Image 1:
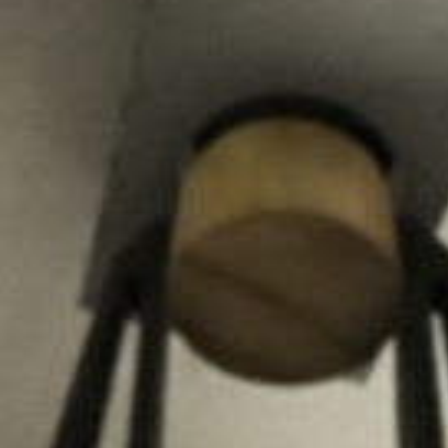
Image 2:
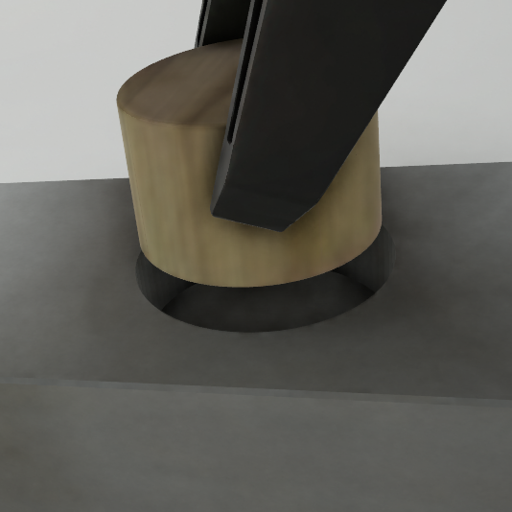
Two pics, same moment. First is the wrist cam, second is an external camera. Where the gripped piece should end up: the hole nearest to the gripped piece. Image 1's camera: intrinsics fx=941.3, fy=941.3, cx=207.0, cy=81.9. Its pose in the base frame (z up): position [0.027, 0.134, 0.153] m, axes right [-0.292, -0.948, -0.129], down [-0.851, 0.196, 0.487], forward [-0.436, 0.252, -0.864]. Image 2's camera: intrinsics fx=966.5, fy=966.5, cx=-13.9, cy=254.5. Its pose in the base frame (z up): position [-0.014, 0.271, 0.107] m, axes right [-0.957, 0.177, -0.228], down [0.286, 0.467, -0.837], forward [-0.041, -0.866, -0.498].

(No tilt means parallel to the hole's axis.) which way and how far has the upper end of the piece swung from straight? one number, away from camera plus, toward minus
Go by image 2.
+3°
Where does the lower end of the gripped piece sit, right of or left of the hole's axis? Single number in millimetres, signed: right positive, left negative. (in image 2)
-0.1
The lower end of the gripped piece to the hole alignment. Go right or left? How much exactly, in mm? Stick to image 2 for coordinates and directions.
Right, 0.1 mm
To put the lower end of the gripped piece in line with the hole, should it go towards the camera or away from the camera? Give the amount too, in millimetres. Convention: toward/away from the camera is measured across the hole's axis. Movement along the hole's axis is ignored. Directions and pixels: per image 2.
Away, 0.5 mm
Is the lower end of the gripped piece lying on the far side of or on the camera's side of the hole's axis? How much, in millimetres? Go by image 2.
Camera's side, 0.5 mm
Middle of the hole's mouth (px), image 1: (288, 187)
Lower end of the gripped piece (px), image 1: (284, 205)
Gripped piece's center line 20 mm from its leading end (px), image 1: (283, 296)
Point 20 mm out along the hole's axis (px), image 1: (280, 272)
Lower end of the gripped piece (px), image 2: (256, 227)
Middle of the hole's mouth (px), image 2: (260, 256)
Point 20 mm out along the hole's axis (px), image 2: (246, 124)
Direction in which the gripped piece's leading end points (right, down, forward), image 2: [0.22, 0.87, 0.45]
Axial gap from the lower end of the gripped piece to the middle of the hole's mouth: 4.9 mm
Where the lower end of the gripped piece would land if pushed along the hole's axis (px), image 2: (259, 258)
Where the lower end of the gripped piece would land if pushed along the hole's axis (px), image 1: (285, 186)
